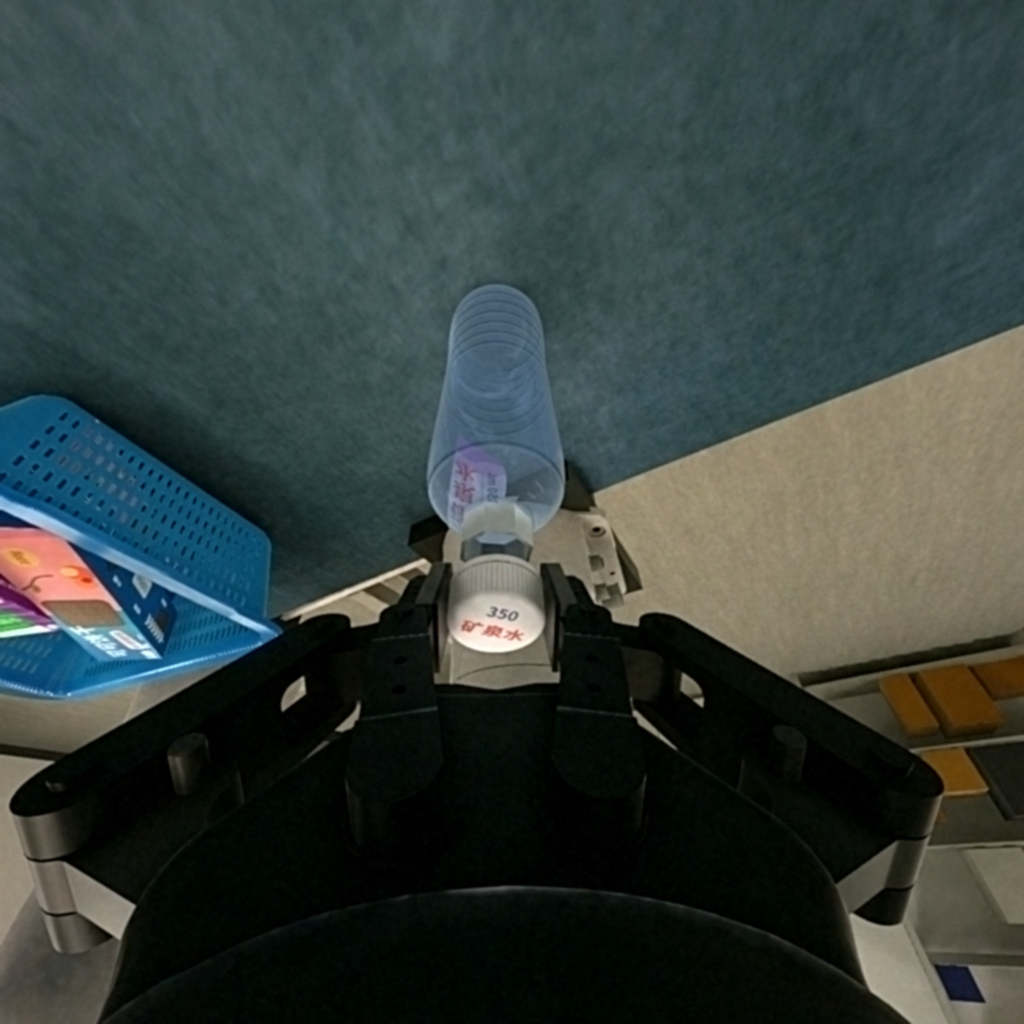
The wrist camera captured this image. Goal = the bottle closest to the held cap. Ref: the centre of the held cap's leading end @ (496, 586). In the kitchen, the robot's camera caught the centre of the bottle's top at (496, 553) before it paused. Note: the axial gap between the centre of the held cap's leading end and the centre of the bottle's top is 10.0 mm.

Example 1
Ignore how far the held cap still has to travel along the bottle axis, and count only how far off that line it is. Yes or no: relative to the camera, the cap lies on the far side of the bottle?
Yes
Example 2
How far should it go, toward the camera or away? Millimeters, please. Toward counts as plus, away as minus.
+6.6 mm
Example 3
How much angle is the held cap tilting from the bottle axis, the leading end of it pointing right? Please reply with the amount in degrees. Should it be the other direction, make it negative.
0
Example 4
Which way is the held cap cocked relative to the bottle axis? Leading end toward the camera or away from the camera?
Away
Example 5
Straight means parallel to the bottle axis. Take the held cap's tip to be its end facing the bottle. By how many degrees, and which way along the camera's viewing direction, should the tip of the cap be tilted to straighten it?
10° toward the camera
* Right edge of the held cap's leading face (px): (542, 586)
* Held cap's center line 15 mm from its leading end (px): (496, 621)
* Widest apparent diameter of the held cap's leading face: 92 px
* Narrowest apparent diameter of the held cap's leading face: 61 px
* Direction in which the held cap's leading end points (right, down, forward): [-0.03, -0.62, 0.78]
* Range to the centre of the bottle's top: 15.3 cm
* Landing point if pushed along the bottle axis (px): (496, 563)
